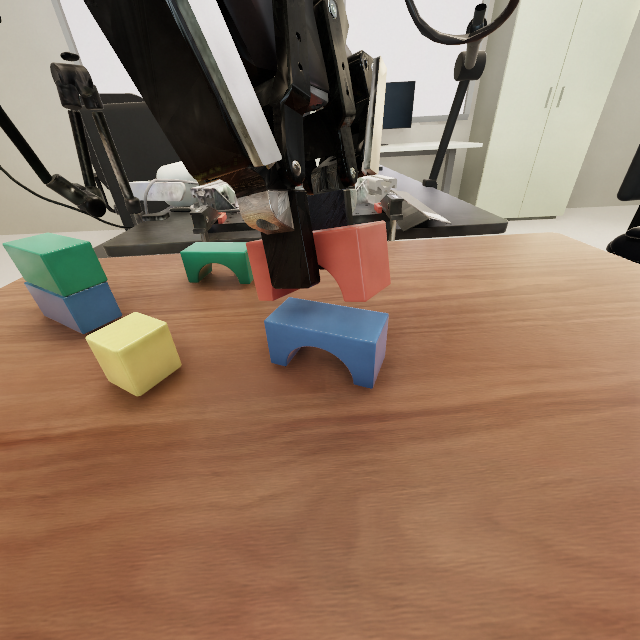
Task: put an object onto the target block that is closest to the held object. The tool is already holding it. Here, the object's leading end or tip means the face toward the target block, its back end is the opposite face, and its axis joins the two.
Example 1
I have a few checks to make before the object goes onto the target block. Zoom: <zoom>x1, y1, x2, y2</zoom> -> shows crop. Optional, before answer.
<zoom>170, 200, 400, 430</zoom>
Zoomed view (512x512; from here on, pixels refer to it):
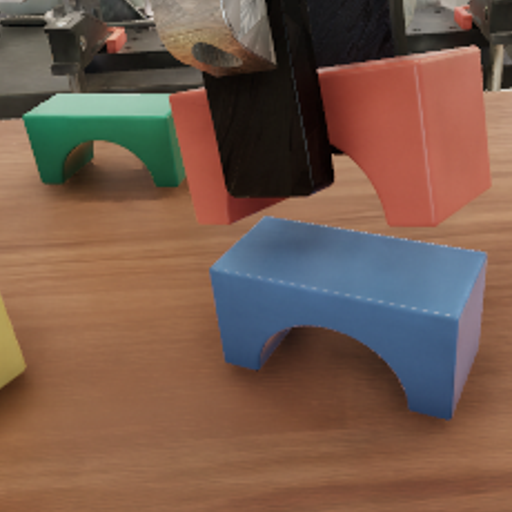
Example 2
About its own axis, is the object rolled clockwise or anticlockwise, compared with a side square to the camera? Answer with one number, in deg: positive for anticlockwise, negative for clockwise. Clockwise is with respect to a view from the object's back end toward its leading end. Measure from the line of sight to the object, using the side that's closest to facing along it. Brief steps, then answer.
Across its leading end, its midline runs from (236, 208) to (467, 206)
Square to the camera, that would run from (205, 228) to (474, 186)
So it's rolled about 34° clockwise
Answer: -34
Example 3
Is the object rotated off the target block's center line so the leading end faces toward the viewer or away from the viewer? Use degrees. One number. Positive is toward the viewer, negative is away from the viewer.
14
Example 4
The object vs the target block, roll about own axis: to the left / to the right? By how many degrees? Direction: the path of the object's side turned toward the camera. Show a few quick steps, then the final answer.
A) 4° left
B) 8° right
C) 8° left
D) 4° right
Across its leading end, its midline runs from (236, 208) to (467, 206)
Matched to the target block, that would run from (226, 213) to (473, 201)
So it's rolled about 8° to the left
Answer: C
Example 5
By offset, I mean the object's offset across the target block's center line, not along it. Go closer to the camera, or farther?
Farther.
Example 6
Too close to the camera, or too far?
Too close.
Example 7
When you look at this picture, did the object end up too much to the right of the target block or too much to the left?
left
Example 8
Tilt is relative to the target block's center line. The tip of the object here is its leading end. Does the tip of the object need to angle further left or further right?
Further left
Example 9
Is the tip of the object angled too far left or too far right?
Too far right
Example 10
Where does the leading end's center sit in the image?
(339, 207)
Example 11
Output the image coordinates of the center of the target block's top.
(347, 259)
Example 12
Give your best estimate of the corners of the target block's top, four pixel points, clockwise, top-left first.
(205, 268), (264, 213), (489, 250), (458, 320)
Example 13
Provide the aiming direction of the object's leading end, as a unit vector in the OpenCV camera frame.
[0.15, 0.94, 0.31]
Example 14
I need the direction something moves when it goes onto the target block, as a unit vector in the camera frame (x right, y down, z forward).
[0.05, 0.85, 0.53]
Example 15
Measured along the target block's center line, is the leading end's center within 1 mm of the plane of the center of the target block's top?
no
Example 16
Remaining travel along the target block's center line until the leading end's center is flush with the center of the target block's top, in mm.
15.1 mm
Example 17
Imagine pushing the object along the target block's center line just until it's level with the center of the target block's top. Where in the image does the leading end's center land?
(342, 266)
